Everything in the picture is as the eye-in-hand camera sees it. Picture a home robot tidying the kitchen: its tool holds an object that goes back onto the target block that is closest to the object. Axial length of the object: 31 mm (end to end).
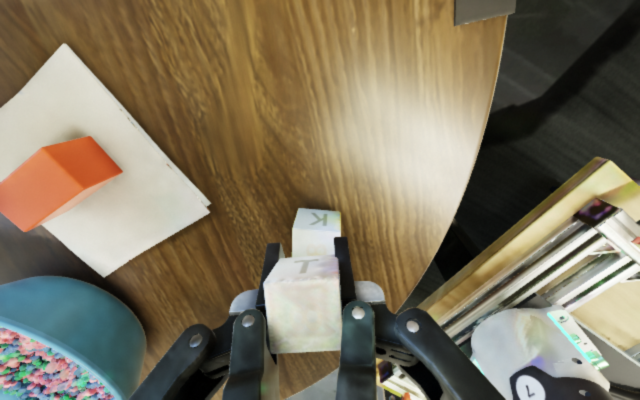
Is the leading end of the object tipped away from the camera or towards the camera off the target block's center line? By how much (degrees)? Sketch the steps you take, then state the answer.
Leading end at (310, 284)
30 mm back along its center line: (303, 315)
If it were straight, that would be at (303, 338)
The difference has a component of 18.5 px towards the camera
At about 1.78 px/mm, that's 18.5 / 1.78 = 10.4 mm
Its rear end leans asin(10.4 / 30) = 20° that way, so its leading end points away from the camera
Answer: away, 20 deg
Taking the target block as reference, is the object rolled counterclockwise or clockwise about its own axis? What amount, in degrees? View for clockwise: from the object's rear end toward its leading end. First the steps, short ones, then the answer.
Across its leading end, its midline runs from (281, 286) to (340, 282)
Matched to the target block, that would run from (281, 281) to (340, 287)
So it's rolled about 9° counterclockwise
Answer: counterclockwise, 9 deg
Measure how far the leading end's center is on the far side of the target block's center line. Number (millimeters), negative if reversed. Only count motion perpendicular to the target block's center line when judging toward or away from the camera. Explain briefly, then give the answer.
Leading end at (310, 284), target block at (315, 250)
Gap along the axis ≈ 33.5 mm
Pushed straight on, it lands at (316, 245)
Its miss has a component of 5.2 px towards the camera
Scale that way ≈ 1.34 px/mm
Offset = 5.2 / 1.34 = 3.9 mm
Answer: -3.9
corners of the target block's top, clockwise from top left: (291, 228), (341, 232), (337, 271), (291, 267)
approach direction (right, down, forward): [0.07, -0.42, 0.90]
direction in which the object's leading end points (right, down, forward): [0.06, -0.08, 0.99]
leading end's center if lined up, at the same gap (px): (309, 290)
